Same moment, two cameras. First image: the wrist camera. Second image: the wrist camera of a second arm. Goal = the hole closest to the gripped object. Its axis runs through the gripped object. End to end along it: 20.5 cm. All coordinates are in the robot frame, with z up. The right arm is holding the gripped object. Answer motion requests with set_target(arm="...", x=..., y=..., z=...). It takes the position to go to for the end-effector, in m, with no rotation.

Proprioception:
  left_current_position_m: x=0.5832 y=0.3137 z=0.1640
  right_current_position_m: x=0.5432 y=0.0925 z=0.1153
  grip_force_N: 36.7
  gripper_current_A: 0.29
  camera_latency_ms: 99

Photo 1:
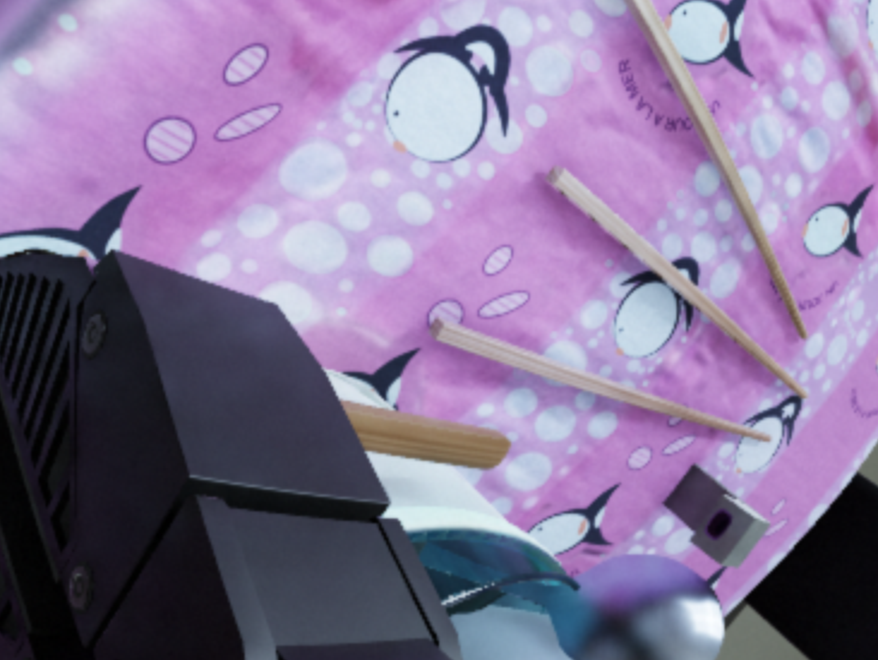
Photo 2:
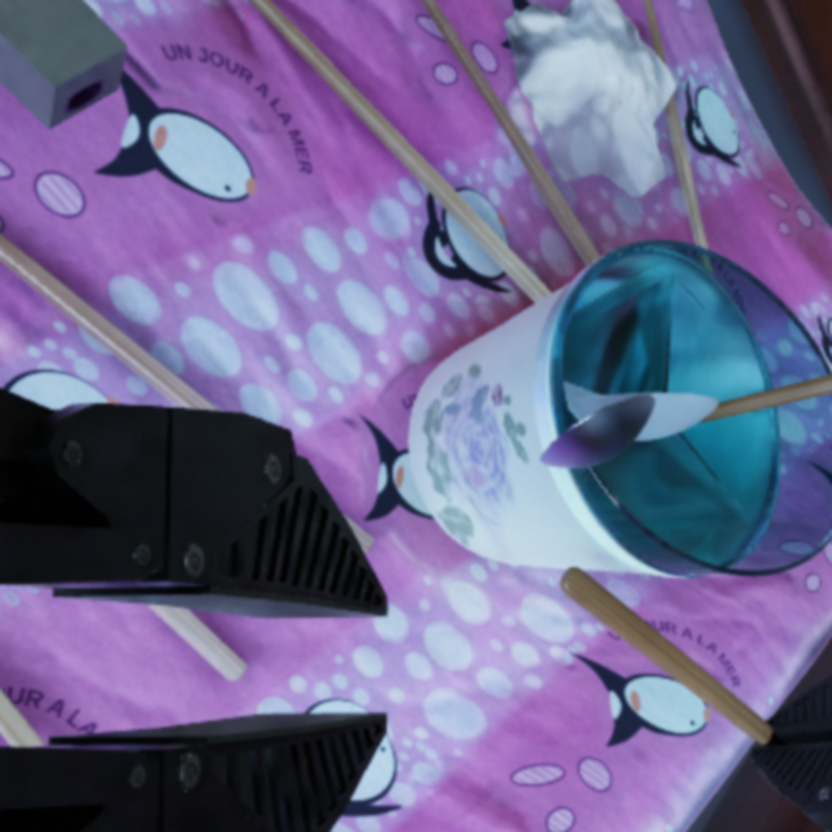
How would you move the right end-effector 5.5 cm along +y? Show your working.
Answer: Now at x=0.5432 y=0.0925 z=0.1153
Move by x=0.0000 y=0.0550 z=0.0000
x: 0.5432 + 0.0000 = 0.5432
y: 0.0925 + 0.0550 = 0.1475
z: 0.1153 + 0.0000 = 0.1153
=> set_target(arm="right", x=0.5432, y=0.1475, z=0.1153)
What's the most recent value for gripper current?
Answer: 0.29 A
